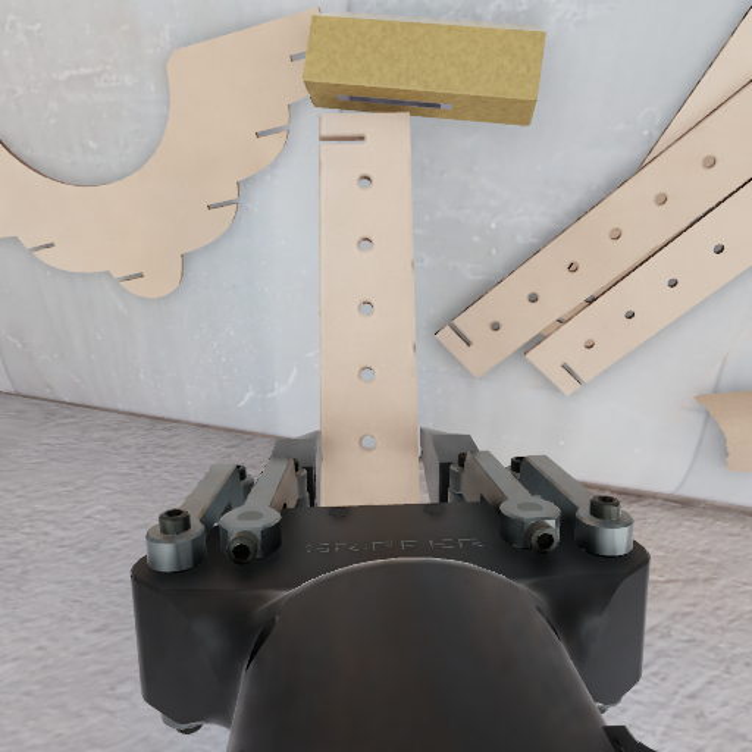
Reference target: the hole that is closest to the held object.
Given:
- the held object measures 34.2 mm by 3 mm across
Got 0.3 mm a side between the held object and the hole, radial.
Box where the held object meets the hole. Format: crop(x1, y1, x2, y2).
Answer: crop(140, 0, 580, 440)
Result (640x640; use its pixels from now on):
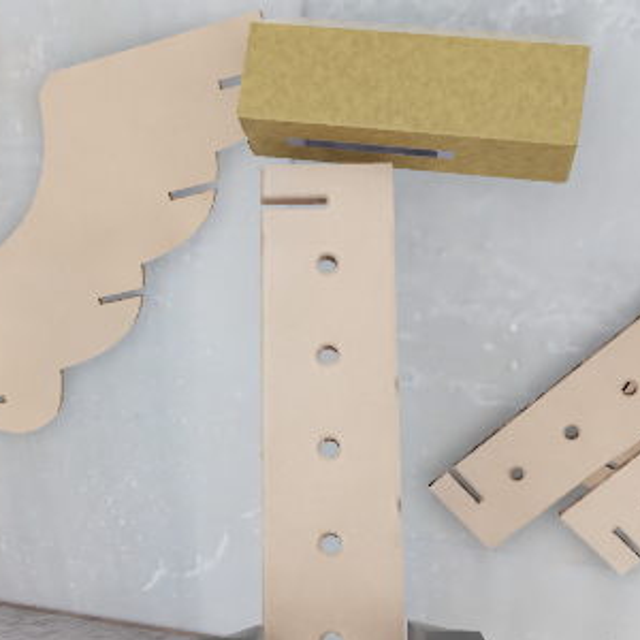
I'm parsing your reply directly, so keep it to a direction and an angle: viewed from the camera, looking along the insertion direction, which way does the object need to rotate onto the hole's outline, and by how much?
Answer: counterclockwise 6°
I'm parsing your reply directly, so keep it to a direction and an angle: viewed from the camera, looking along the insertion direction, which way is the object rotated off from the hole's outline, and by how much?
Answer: clockwise 6°
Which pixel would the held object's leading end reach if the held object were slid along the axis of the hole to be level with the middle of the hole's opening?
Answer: (328, 149)
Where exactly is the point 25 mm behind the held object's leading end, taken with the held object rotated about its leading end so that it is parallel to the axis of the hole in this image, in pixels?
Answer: (312, 260)
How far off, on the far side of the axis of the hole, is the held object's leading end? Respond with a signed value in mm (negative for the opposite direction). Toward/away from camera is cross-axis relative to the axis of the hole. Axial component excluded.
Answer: 5
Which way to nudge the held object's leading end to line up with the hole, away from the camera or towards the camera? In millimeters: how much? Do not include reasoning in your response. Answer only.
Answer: 5 mm towards
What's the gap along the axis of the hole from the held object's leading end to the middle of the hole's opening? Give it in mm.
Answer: 5 mm
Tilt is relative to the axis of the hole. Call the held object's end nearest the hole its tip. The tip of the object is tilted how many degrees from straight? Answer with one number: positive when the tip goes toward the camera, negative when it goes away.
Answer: -6°
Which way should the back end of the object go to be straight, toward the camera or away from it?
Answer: Away from the camera, by 6°.
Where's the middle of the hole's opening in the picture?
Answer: (369, 148)
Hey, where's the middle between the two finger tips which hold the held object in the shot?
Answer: (333, 635)
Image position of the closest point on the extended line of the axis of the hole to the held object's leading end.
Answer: (367, 166)
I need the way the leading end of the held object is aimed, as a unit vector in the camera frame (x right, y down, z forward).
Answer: [-0.02, -0.99, 0.15]
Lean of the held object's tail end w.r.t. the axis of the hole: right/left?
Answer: right
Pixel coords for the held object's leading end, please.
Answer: (326, 167)
